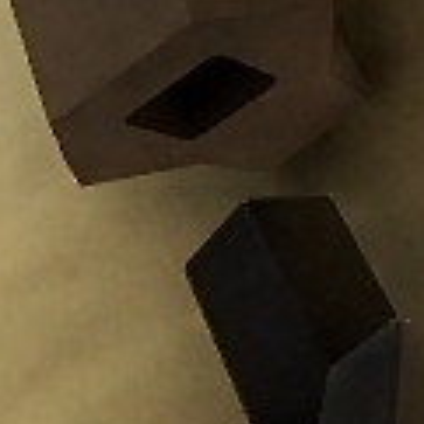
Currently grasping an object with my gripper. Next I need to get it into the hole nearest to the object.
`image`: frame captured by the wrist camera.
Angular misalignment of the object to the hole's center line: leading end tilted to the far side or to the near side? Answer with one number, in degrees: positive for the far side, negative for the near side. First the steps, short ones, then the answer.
If it were straight, the object would be seen about 73° from end-on
It's seen about 69° from end-on
Its tail end leans 73 - 69 = 4° to the near side, so its leading end points to the far side
=> 4
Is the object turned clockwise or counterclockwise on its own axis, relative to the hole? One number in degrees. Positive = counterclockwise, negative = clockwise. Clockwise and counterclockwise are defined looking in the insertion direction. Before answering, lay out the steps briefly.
Across its leading end, its midline runs from [224, 259] to [289, 189]
Matched to the hole, that would run from [213, 259] to [299, 190]
So it's rolled about 17° counterclockwise
=> 17
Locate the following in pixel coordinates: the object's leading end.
[256, 225]
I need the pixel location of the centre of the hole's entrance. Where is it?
[204, 99]
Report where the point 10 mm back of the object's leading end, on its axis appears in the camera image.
[311, 337]
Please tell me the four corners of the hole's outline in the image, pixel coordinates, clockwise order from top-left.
[118, 122], [216, 52], [282, 79], [193, 141]
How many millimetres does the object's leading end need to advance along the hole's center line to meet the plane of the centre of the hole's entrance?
12.2 mm
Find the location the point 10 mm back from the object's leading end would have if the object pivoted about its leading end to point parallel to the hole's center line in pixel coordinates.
[305, 342]
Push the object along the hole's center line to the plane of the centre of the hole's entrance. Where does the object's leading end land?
[204, 100]
